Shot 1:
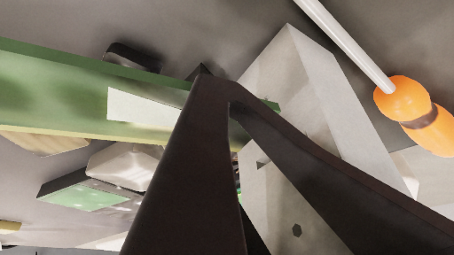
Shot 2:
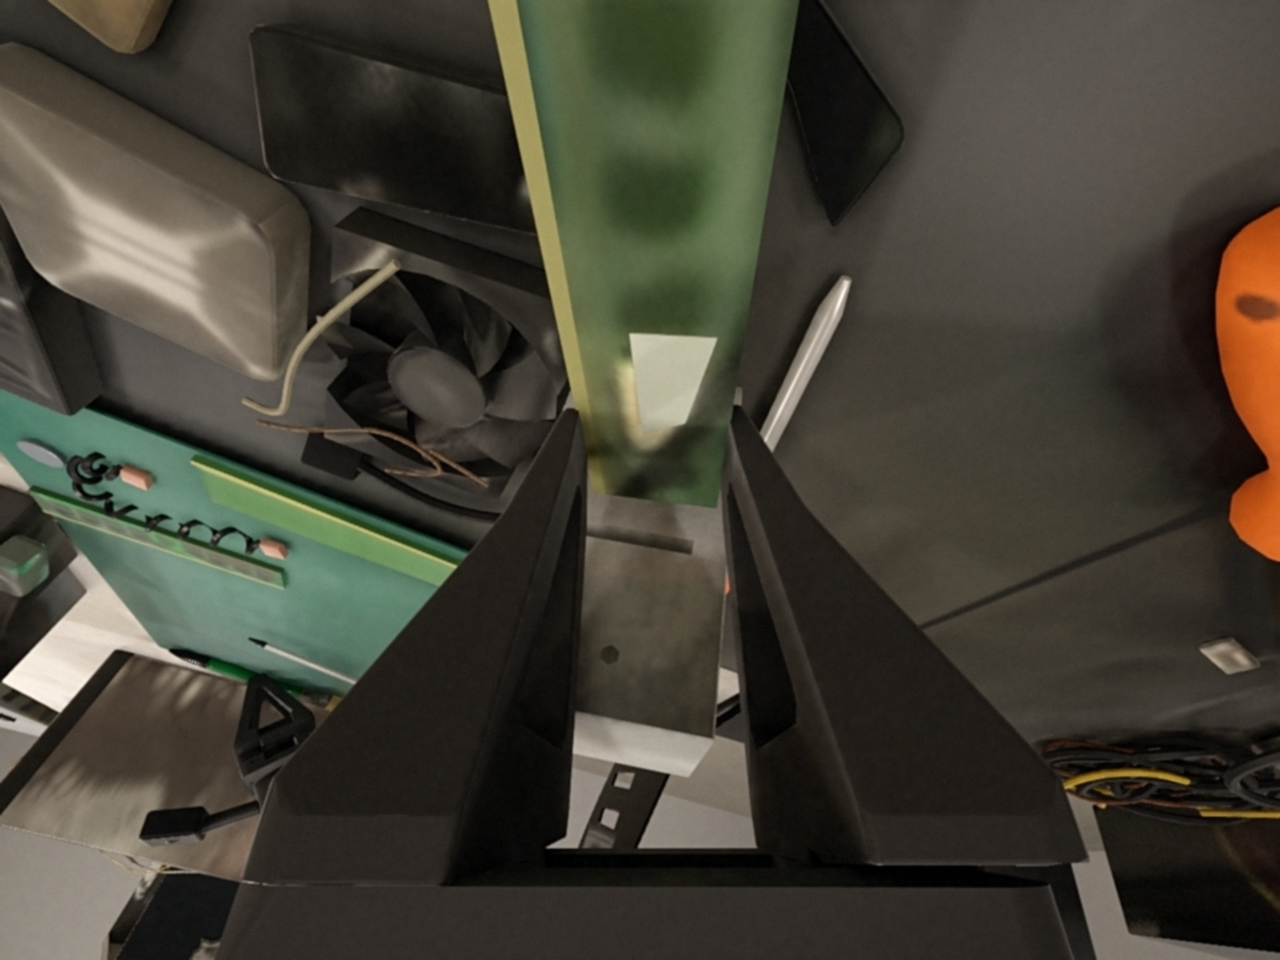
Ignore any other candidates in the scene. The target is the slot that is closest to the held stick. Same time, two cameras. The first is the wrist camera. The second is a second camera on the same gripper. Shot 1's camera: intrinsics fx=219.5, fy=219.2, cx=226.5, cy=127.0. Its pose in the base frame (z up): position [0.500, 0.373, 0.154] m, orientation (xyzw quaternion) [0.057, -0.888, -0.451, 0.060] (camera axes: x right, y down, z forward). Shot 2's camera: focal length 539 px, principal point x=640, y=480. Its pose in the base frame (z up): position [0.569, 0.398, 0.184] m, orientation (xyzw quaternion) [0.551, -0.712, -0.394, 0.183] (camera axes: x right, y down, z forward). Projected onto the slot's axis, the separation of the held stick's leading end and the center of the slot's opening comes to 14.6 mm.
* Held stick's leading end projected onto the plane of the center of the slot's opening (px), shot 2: x=650, y=527
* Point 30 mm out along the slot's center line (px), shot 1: x=218, y=132
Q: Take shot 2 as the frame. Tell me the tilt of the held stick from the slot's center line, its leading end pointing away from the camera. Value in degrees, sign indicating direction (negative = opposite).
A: 6
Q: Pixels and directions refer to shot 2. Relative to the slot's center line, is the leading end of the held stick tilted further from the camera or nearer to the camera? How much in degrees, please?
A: 6 deg further
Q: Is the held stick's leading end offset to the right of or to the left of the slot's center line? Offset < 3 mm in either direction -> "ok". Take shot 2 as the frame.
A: Right
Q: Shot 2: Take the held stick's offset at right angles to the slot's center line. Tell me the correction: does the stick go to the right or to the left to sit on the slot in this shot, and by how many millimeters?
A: To the left, 4 millimeters
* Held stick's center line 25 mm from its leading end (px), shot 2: x=653, y=430
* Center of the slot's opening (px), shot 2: x=634, y=537
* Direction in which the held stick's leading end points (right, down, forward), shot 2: [0.04, 0.54, 0.84]
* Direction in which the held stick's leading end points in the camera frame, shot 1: [0.88, 0.13, 0.46]
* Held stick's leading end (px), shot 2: x=655, y=494
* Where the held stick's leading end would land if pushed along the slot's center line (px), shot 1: x=282, y=139
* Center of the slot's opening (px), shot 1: x=278, y=151
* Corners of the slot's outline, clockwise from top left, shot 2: x=579, y=519, x=694, y=540, x=692, y=555, x=575, y=534
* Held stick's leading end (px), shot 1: x=256, y=130
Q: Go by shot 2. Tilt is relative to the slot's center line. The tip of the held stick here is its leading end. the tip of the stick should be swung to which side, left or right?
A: left
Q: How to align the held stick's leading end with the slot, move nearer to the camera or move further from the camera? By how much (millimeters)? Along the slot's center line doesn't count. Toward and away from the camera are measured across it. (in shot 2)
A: 4 mm nearer
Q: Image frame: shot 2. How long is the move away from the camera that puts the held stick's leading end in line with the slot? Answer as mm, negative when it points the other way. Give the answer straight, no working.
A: -4
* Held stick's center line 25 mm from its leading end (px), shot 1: x=197, y=121
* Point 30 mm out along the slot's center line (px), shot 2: x=643, y=462
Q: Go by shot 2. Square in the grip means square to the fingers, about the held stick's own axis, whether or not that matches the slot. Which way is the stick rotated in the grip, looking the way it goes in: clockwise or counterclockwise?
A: clockwise
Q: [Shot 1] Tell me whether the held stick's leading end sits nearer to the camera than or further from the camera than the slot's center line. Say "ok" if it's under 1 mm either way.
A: ok
